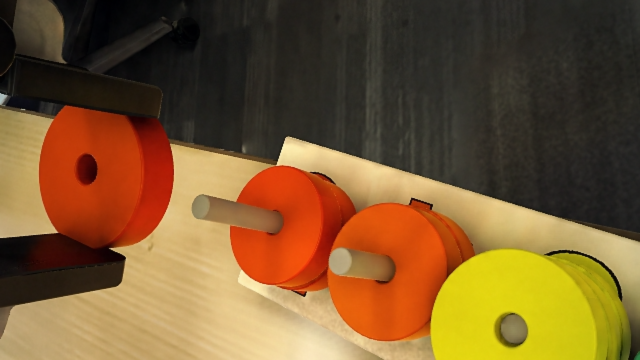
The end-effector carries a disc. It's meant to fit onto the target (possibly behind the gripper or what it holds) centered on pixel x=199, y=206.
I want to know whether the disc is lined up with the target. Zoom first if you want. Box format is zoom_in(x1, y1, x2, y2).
zoom_in(10, 80, 270, 340)
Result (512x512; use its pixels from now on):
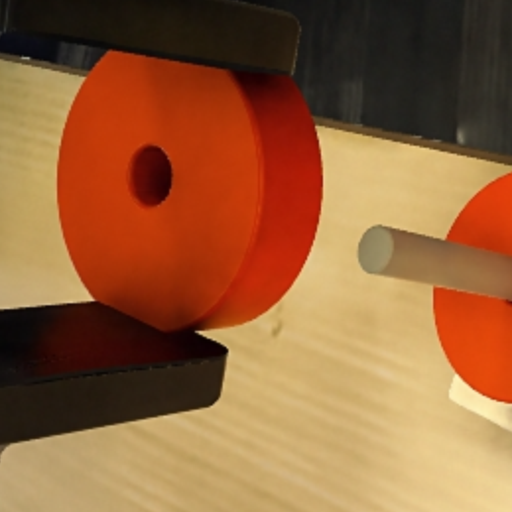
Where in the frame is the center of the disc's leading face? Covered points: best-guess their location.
(217,183)
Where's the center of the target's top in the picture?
(373,248)
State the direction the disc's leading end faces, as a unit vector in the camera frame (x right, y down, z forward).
[0.51, 0.01, 0.86]
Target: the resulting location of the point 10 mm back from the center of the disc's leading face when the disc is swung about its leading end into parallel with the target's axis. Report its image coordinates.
(149,167)
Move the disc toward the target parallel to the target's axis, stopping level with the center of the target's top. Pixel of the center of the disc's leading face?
(337,211)
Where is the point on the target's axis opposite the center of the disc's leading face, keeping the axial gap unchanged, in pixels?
(252,223)
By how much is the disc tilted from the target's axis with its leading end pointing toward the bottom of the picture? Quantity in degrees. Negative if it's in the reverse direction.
-9
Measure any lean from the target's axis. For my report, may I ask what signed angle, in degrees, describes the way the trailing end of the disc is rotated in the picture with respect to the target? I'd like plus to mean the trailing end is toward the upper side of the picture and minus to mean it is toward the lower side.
-9°
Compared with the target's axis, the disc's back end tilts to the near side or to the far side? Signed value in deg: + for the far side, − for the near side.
-7
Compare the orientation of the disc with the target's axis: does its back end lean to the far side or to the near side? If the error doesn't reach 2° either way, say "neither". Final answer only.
Near side
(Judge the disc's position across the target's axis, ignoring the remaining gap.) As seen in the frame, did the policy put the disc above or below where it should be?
Above
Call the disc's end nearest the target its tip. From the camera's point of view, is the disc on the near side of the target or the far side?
The far side.
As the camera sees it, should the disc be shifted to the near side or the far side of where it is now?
the near side
